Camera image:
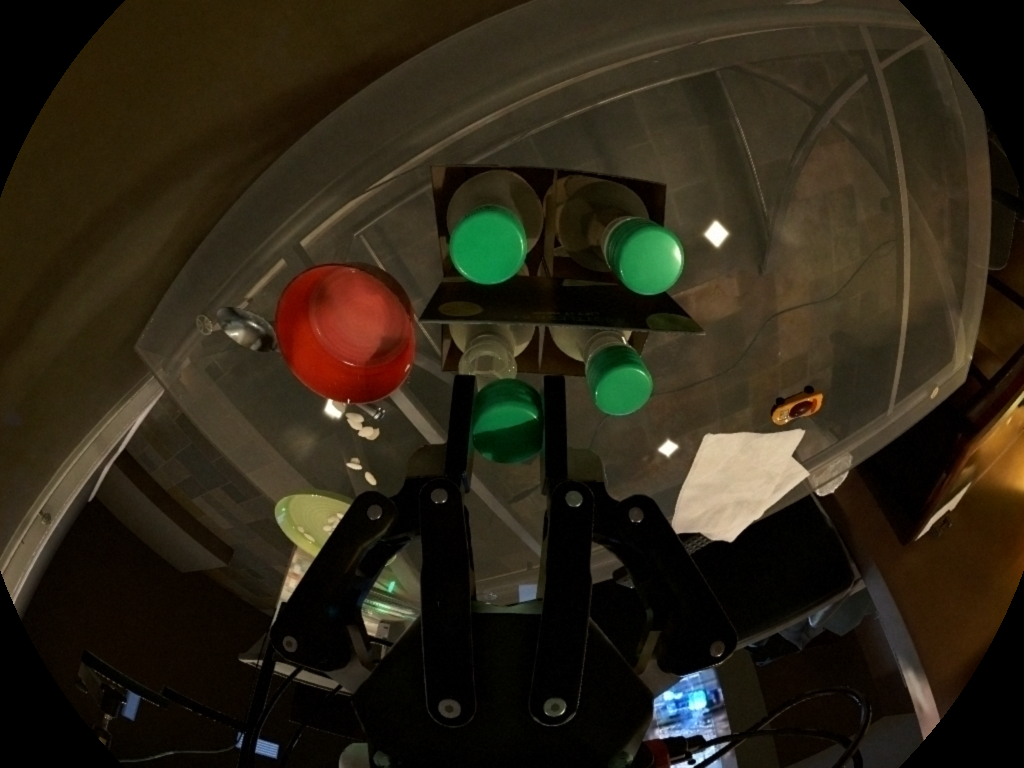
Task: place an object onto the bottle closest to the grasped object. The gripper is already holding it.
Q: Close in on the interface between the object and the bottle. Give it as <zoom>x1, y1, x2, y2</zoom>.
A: <zoom>460, 350, 620, 510</zoom>
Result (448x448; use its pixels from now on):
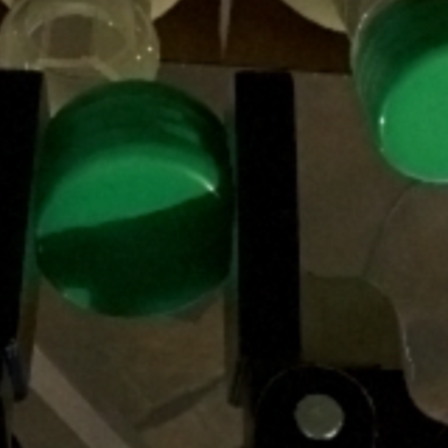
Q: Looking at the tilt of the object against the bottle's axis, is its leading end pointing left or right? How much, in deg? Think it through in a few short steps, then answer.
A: Leading end at (135, 163)
10 mm back along its center line: (135, 206)
If it were straight, that would be at (135, 212)
The difference has a component of 0.5 px left
At about 8.16 px/mm, that's 0.5 / 8.16 = 0.1 mm
Its back end leans asin(0.1 / 10) = 1° that way, so its leading end points right
Final answer: 1° right
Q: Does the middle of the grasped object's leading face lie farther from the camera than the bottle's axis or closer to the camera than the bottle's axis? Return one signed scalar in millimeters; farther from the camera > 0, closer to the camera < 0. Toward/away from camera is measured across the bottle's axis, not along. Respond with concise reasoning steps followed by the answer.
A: Leading end at (135, 163), bottle at (72, 114)
Gap along the axis ≈ 13.6 mm
Pushed straight on, it lands at (135, 104)
Its miss has a component of 12.7 px closer to the camera
Scale that way ≈ 5.85 px/mm
Offset = 12.7 / 5.85 = 2.2 mm
Final answer: -2.2
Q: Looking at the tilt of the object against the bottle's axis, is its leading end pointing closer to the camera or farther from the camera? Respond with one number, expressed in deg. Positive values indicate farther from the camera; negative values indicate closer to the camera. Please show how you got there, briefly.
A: Leading end at (135, 163)
10 mm back along its center line: (135, 206)
If it were straight, that would be at (135, 212)
The difference has a component of 5.8 px closer to the camera
At about 6.3 px/mm, that's 5.8 / 6.3 = 0.9 mm
Its back end leans asin(0.9 / 10) = 5° that way, so its leading end points farther from the camera
Final answer: 5
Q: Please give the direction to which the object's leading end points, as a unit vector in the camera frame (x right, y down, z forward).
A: [-0.01, -0.47, 0.88]
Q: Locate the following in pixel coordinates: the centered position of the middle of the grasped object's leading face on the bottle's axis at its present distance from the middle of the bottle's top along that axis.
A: (67, 173)
